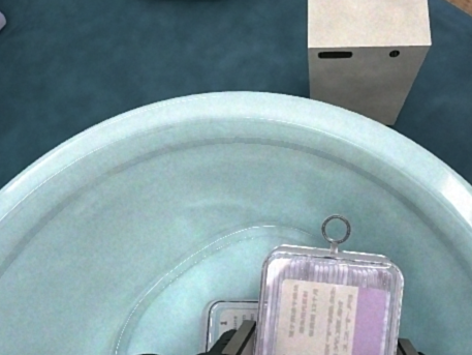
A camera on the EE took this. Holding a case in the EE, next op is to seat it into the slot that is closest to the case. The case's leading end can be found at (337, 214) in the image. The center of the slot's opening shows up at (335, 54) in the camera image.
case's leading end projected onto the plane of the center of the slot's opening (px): (335, 55)

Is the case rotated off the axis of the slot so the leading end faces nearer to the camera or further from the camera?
nearer

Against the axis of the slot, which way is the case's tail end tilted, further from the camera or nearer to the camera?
further

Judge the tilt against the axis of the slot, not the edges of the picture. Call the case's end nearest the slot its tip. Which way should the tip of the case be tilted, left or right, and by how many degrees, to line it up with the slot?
Left, 6.5 degrees
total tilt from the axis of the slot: 15.0°
